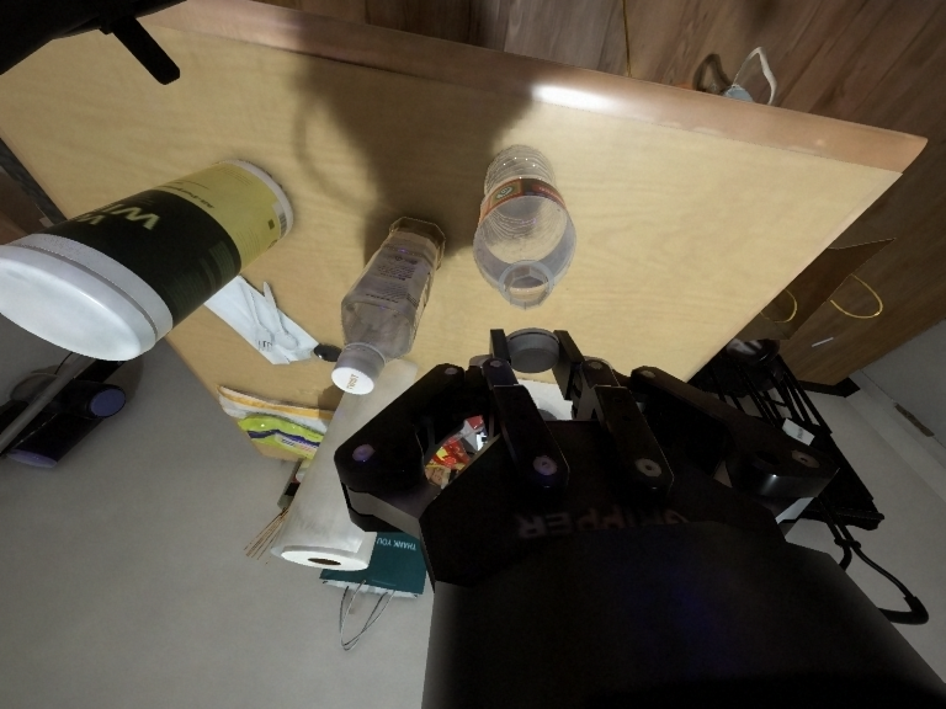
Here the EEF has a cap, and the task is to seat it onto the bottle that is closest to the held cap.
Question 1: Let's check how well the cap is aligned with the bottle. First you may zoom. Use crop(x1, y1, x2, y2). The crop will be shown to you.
crop(460, 230, 590, 360)
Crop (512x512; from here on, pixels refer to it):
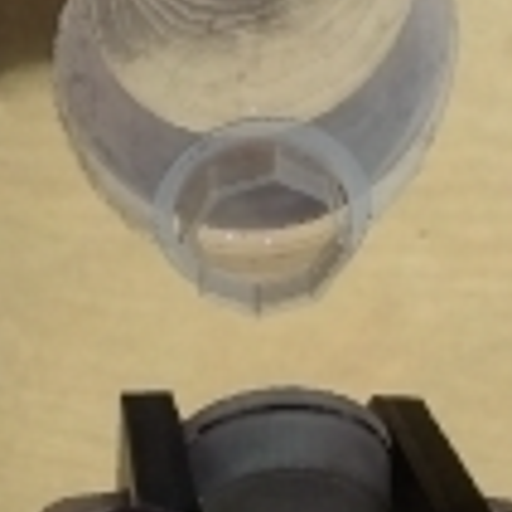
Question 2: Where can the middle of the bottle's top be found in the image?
(266, 249)
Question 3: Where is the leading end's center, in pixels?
(275, 450)
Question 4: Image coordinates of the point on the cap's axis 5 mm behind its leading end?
(279, 480)
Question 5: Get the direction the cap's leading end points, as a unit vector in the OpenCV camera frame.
[0.02, -0.81, 0.59]
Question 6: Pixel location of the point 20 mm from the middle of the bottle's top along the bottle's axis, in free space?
(272, 338)
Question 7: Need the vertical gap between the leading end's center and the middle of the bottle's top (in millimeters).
24.3 mm
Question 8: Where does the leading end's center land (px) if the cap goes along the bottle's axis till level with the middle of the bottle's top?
(268, 339)
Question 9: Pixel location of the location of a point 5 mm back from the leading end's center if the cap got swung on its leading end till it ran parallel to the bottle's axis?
(277, 476)
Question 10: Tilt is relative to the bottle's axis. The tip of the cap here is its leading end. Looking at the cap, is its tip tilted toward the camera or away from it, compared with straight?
toward
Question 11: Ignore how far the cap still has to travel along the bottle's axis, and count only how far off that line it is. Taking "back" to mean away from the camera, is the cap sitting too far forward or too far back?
too far back
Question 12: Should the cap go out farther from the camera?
No
